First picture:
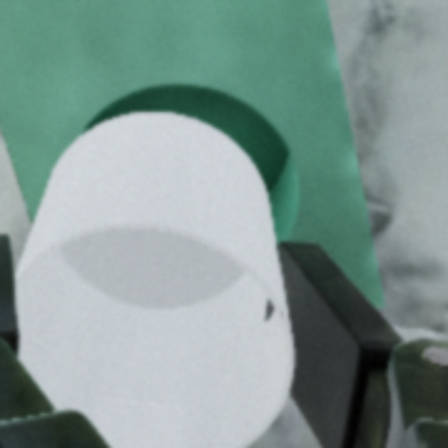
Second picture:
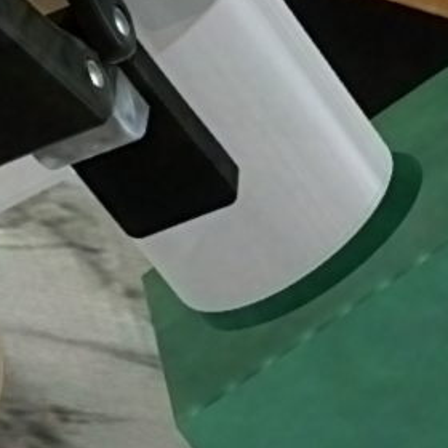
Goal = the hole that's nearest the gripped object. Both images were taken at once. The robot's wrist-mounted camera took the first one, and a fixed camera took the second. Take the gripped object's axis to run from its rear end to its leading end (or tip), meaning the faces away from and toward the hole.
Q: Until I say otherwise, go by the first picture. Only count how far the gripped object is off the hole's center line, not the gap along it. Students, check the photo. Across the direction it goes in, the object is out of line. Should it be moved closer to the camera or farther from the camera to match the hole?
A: Closer
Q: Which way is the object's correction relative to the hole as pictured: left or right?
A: Right
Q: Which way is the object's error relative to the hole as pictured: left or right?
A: Left
